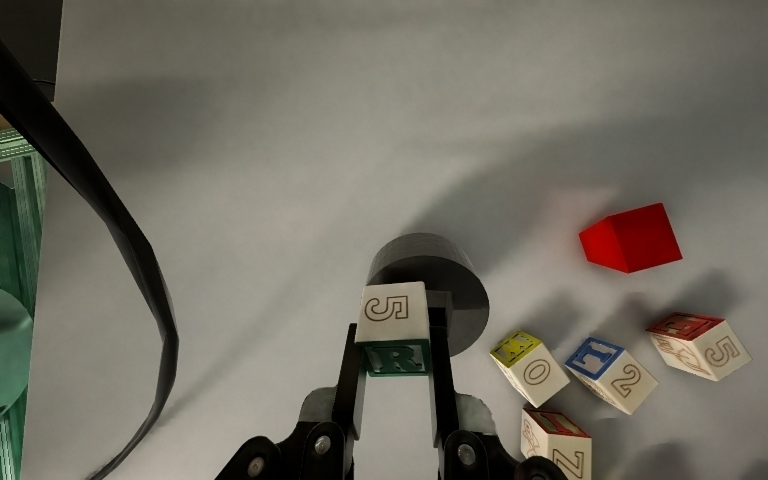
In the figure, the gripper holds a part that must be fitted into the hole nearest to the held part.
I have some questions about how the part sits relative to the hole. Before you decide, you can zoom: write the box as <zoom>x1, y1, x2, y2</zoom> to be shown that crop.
<zoom>280, 160, 480, 360</zoom>
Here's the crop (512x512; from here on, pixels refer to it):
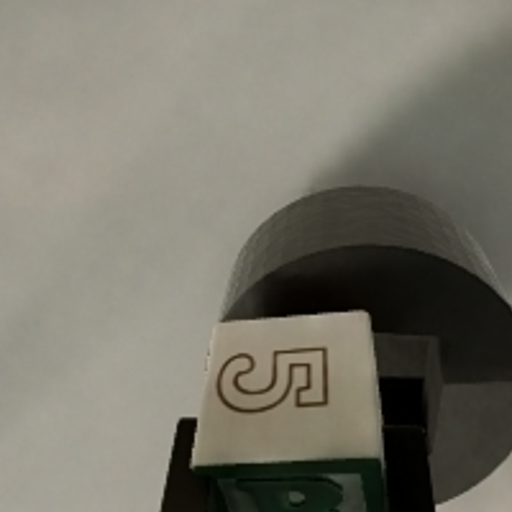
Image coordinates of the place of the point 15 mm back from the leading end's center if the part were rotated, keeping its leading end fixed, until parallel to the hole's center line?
(298, 414)
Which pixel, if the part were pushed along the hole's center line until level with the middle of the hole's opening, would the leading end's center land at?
(301, 346)
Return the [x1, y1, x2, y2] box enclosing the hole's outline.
[291, 328, 450, 456]
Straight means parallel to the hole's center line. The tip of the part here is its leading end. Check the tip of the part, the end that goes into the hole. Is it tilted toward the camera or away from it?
Toward the camera
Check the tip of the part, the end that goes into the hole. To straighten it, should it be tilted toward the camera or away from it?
Away from it
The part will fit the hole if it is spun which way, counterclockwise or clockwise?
clockwise
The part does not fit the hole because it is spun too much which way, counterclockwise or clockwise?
counterclockwise
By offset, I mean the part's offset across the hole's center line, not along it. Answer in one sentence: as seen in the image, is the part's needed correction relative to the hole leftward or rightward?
Its needed correction is rightward.
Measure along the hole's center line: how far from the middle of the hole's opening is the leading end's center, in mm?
6.9 mm
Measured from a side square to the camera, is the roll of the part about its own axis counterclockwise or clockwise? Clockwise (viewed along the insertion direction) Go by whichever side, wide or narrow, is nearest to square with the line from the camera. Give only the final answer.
Counterclockwise
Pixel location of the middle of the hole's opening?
(367, 394)
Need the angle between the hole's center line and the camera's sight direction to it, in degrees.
38
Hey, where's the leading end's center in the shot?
(300, 365)
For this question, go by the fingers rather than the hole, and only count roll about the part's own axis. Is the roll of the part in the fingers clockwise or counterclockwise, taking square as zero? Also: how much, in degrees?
8° counterclockwise
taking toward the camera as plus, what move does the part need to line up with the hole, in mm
-12.5 mm
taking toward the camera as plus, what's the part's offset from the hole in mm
+12.5 mm
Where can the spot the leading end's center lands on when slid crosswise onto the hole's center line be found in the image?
(369, 415)
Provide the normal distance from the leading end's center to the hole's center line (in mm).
18.6
